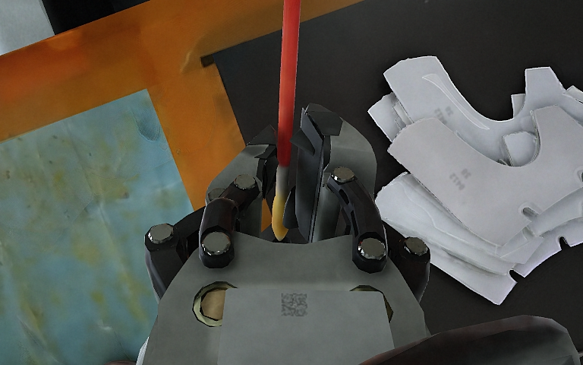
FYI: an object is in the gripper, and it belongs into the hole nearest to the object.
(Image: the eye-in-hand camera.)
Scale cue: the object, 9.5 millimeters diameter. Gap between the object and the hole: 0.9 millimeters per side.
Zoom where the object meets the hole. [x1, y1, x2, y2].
[250, 180, 350, 280]
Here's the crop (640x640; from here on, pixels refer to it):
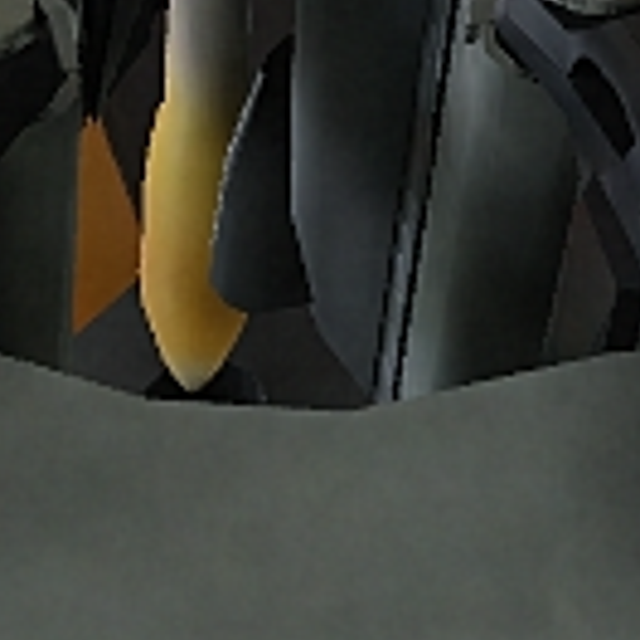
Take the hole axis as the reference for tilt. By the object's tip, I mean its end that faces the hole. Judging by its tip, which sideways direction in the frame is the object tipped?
Left
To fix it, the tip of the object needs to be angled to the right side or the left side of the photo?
It needs to be angled to the right side.
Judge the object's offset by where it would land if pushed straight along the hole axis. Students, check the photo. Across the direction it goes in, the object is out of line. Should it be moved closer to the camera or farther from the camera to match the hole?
Closer
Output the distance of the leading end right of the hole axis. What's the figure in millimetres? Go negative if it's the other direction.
-0.4
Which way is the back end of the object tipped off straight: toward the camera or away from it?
The back end is tipped away from the camera.
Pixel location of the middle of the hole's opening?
[200, 412]
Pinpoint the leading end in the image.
[191, 392]
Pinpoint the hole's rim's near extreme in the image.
[212, 464]
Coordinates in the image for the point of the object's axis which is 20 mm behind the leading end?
[201, 205]
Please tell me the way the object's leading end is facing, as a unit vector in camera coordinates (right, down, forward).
[-0.06, 0.83, 0.55]
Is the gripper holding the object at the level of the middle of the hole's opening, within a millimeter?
yes
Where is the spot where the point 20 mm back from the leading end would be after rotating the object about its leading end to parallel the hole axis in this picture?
[155, 232]
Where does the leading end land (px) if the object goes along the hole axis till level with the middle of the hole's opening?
[193, 398]
